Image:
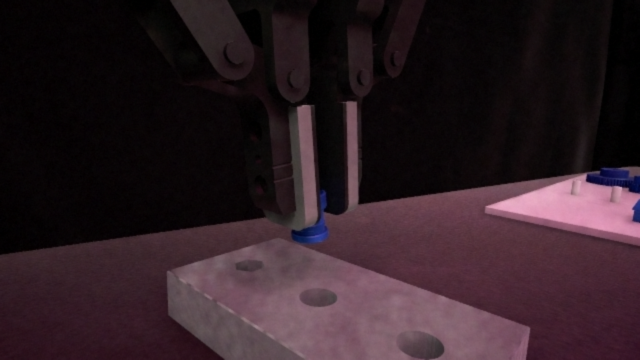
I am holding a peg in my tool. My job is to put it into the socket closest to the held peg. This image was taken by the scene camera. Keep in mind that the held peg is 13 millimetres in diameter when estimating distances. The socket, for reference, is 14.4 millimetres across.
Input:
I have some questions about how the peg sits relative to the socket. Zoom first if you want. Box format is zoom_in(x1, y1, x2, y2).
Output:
zoom_in(230, 180, 390, 340)
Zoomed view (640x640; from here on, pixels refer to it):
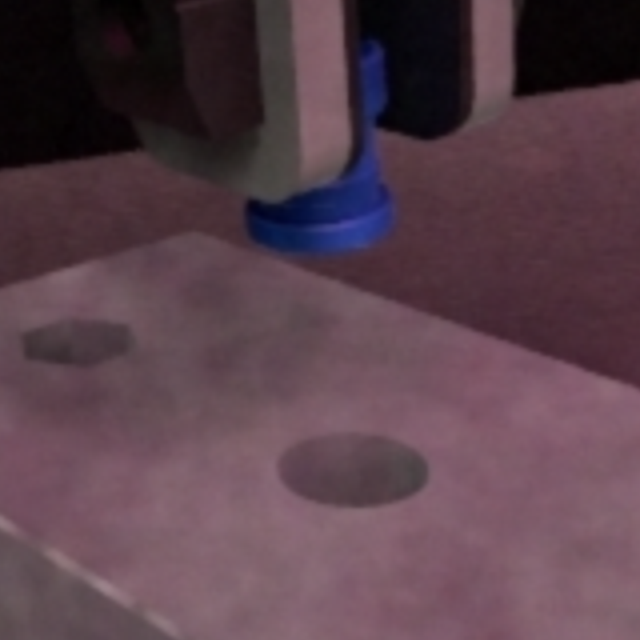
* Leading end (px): (320, 226)
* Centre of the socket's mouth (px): (352, 468)
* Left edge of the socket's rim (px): (276, 466)
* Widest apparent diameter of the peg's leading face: 148 px
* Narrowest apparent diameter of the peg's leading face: 57 px
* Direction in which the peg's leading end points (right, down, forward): [0.06, 0.97, 0.24]
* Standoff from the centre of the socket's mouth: 25.6 mm
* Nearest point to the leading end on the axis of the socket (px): (361, 207)
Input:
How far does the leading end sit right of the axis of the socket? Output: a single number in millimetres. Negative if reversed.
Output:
-3.6
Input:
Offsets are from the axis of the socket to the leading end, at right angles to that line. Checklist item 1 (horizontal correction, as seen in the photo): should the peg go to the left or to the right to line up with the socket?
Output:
Right
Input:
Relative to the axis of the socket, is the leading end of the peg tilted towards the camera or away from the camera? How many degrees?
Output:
4° away
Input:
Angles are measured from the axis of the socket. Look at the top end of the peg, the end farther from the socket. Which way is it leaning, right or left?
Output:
Left
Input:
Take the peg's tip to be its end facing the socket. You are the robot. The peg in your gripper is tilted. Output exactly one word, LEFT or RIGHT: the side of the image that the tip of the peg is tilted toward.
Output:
RIGHT
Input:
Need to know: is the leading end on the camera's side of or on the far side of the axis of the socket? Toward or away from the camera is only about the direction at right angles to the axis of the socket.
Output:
Camera's side
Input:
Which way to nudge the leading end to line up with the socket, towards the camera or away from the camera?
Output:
Away
